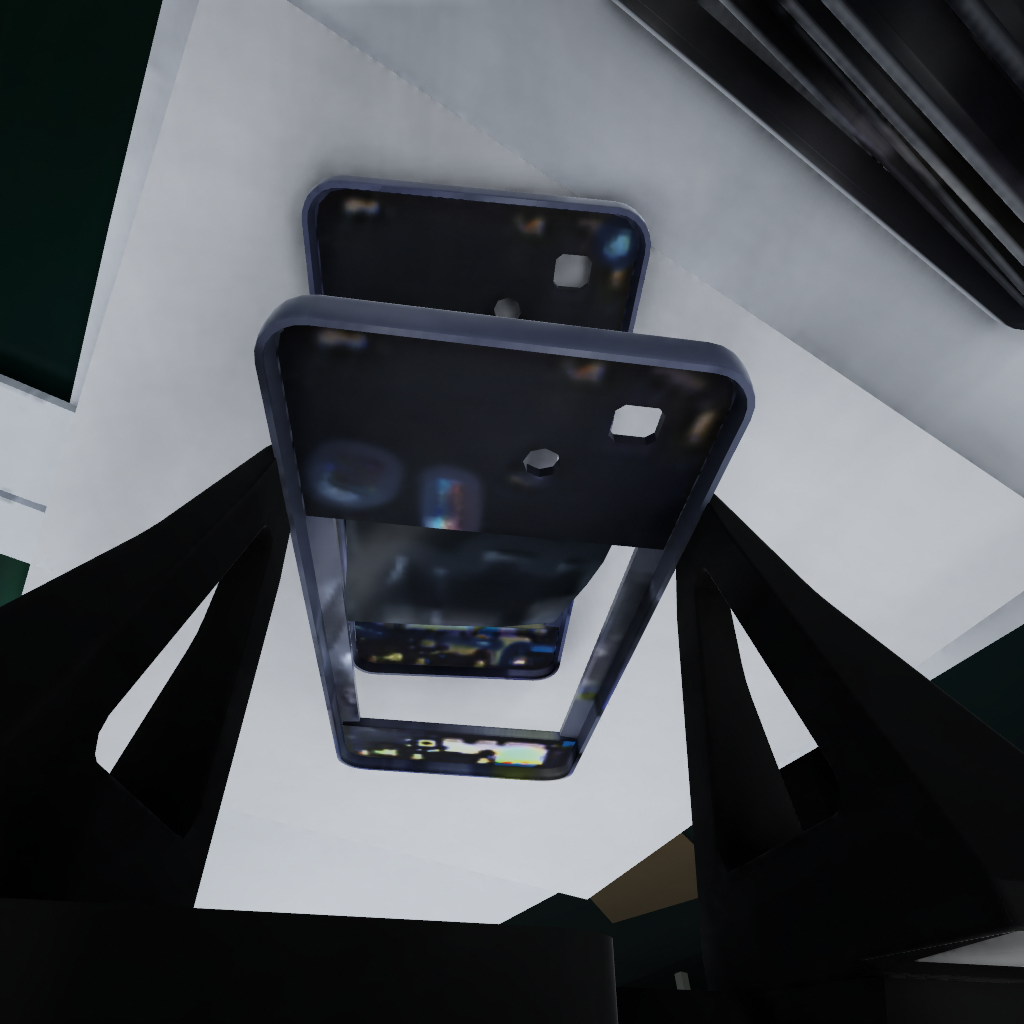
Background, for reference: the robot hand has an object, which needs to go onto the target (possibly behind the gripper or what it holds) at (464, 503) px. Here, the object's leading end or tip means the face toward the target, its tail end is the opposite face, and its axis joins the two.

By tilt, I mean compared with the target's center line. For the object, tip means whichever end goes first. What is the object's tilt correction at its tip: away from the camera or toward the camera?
The tip needs 8° away from the camera.
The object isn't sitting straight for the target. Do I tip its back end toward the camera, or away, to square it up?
Toward
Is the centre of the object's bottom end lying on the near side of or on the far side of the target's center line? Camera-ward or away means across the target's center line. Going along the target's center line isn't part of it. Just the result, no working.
Far side
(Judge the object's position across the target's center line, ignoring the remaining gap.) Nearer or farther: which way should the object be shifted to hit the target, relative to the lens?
Nearer
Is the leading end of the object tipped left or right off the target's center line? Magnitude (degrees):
Right, 1°
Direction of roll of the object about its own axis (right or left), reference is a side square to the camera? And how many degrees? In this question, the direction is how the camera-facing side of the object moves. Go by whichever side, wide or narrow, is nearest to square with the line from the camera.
Right, 2°
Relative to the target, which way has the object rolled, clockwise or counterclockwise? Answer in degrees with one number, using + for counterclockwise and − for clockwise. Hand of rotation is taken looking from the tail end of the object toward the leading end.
-2
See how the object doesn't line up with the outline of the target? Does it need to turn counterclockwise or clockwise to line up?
counterclockwise
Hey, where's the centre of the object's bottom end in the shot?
[475, 620]
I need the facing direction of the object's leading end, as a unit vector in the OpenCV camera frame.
[0.02, -0.72, 0.69]
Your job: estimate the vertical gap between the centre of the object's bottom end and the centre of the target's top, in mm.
40.3 mm
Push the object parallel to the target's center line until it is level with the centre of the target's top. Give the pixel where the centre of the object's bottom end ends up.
[479, 518]
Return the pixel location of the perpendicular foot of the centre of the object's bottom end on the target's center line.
[457, 604]
